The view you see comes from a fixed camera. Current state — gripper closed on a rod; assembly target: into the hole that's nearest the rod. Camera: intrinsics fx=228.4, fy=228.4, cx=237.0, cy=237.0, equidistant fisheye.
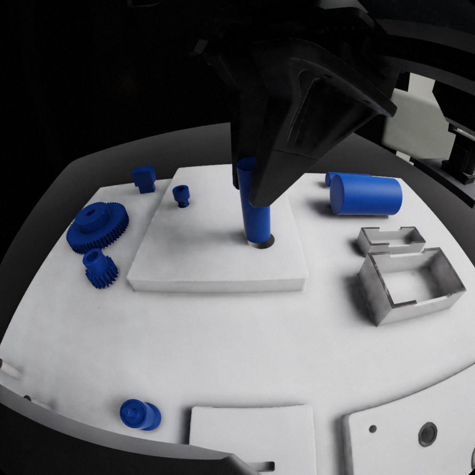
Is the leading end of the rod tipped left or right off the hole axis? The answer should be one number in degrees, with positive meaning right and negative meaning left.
3
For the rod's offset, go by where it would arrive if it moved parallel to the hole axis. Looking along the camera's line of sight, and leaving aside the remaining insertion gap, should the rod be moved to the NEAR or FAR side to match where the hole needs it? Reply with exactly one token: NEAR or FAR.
NEAR
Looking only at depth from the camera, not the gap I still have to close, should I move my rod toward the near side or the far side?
Toward the near side.
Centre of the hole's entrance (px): [261, 239]
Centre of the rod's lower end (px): [257, 234]
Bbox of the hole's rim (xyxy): [247, 230, 274, 248]
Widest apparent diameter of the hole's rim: 27 px
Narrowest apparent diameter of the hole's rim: 18 px
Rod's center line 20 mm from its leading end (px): [256, 209]
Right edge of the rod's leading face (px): [270, 234]
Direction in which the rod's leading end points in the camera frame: [0.11, 0.71, 0.69]
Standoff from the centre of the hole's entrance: 2.3 mm
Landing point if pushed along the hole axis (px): [257, 237]
